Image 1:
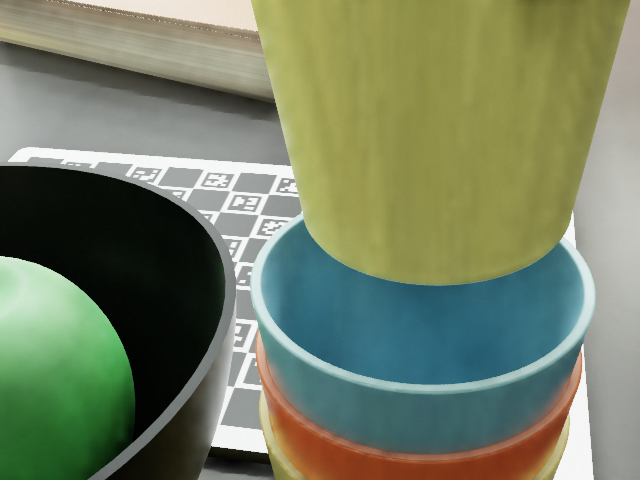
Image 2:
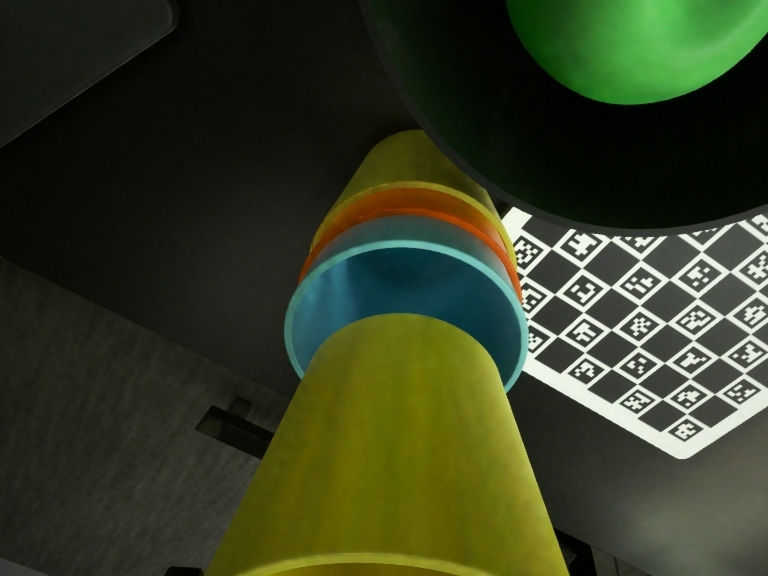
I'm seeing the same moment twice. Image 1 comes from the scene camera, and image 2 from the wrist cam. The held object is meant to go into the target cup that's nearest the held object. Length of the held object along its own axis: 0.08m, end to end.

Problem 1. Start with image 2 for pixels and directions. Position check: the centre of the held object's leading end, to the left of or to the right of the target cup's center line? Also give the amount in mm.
0.5 mm right
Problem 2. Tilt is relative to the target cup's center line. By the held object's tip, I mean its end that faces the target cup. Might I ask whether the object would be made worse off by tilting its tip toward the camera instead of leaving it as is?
No
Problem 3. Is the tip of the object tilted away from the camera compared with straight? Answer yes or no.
yes
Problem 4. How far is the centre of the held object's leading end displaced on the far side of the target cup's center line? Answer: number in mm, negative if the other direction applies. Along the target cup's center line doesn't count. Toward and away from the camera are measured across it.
3.2
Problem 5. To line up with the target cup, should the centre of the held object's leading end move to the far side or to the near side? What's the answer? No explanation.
Near side
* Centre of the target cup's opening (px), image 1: (419, 273)
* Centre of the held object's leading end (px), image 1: (434, 210)
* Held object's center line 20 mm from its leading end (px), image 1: (435, 129)
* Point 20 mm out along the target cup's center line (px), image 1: (423, 199)
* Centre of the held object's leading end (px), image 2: (403, 389)
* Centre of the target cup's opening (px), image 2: (404, 346)
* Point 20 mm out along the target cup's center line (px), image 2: (401, 390)
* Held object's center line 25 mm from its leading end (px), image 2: (398, 453)
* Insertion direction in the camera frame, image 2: [0.08, -0.56, 0.82]
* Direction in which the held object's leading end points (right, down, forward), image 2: [0.07, -0.53, 0.84]
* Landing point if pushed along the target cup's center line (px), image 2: (405, 354)
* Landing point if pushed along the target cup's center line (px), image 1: (431, 269)
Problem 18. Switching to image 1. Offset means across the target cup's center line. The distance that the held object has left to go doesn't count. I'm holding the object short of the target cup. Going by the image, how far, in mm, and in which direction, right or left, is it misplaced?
2.6 mm, right
